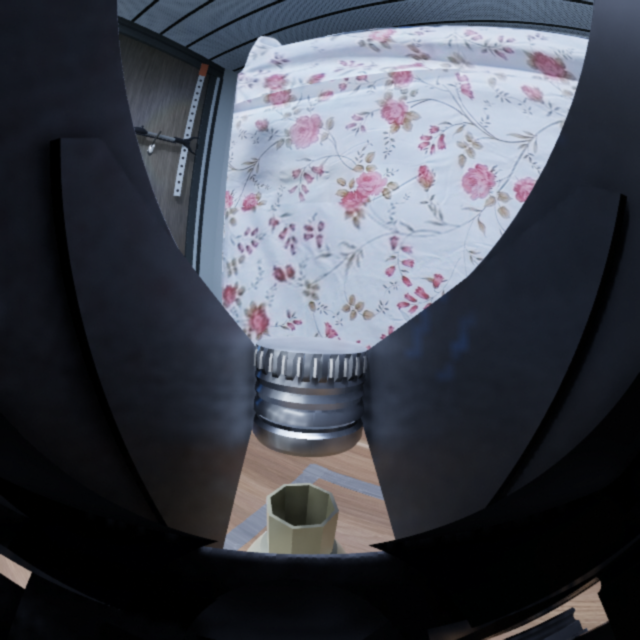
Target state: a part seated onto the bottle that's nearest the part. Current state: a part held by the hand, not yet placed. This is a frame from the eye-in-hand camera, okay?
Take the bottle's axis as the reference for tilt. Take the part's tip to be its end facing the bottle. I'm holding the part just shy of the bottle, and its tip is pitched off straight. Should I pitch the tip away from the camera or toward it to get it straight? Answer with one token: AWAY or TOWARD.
AWAY

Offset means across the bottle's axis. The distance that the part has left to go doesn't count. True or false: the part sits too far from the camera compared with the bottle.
False
